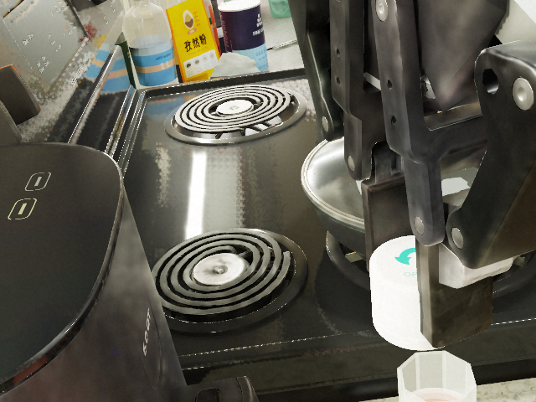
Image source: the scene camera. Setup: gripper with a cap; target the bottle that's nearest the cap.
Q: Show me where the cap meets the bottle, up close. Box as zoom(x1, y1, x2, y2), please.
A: zoom(310, 232, 480, 402)
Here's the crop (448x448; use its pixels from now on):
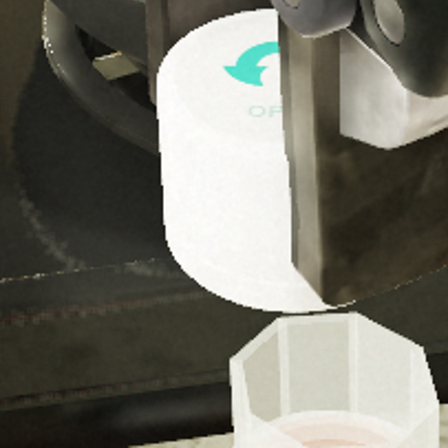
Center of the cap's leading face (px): [288, 226]
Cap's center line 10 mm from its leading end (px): [285, 163]
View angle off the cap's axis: 49°
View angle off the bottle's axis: 45°
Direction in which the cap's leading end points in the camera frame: [0.14, 0.86, 0.50]
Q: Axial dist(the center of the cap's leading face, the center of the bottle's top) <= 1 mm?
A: No
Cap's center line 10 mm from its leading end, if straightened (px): [286, 162]
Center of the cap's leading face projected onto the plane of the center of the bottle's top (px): [291, 314]
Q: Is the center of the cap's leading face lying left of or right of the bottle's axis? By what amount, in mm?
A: 4.8 mm left
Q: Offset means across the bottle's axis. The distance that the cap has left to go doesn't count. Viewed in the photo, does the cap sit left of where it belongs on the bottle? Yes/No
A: Yes
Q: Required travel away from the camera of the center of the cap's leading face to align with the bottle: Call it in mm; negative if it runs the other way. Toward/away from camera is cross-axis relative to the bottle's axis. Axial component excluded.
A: -11.5
